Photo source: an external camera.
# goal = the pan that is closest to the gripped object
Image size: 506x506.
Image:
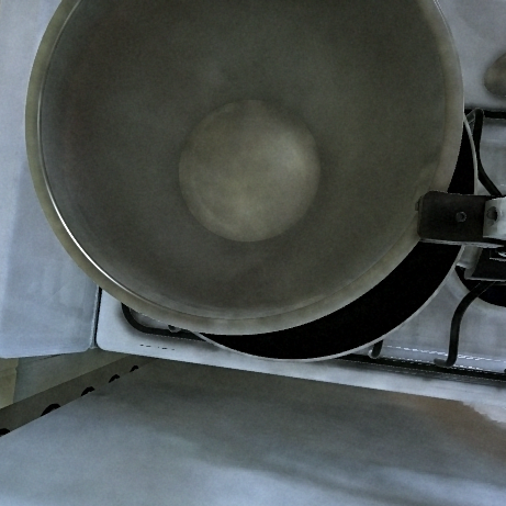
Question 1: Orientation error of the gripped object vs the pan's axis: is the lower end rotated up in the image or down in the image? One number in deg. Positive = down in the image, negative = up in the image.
-2
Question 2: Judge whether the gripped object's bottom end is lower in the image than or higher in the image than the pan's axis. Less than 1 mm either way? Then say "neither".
Higher
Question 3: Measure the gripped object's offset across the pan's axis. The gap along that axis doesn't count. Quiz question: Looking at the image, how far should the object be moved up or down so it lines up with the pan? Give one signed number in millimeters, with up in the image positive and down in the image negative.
-7.7 mm
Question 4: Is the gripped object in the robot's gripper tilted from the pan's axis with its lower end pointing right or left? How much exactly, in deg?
Right, 1°
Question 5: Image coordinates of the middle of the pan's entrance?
(288, 182)
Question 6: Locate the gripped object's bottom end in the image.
(248, 171)
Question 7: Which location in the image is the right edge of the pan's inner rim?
(474, 177)
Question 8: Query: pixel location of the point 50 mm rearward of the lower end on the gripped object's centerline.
(242, 151)
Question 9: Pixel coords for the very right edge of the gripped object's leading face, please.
(323, 168)
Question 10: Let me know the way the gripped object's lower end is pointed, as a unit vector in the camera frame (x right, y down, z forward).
[0.12, 0.01, 0.99]
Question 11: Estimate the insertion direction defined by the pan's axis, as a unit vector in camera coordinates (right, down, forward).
[0.11, 0.03, 0.99]
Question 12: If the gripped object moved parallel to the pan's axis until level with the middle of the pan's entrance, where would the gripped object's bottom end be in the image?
(248, 173)
